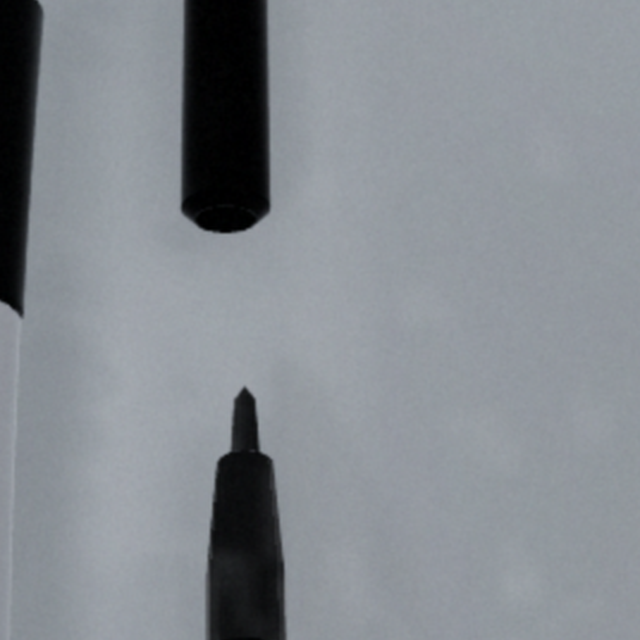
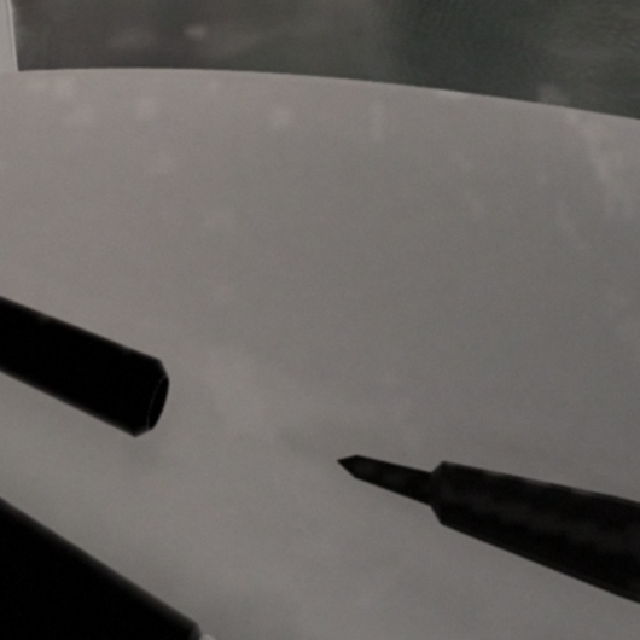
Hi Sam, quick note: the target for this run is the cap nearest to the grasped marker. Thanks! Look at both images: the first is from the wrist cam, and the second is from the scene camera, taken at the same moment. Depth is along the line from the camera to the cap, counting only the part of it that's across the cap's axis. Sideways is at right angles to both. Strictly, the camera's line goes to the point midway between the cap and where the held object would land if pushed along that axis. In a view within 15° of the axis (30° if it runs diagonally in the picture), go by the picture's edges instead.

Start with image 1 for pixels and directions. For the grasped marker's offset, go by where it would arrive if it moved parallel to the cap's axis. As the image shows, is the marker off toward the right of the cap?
Yes
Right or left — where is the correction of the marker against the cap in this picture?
Left
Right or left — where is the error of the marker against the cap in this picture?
Right
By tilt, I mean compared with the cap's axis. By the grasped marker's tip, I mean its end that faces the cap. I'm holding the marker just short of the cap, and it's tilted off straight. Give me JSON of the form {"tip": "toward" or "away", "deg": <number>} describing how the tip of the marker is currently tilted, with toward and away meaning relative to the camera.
{"tip": "away", "deg": 14}
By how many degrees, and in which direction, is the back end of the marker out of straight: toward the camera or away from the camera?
14°, toward the camera
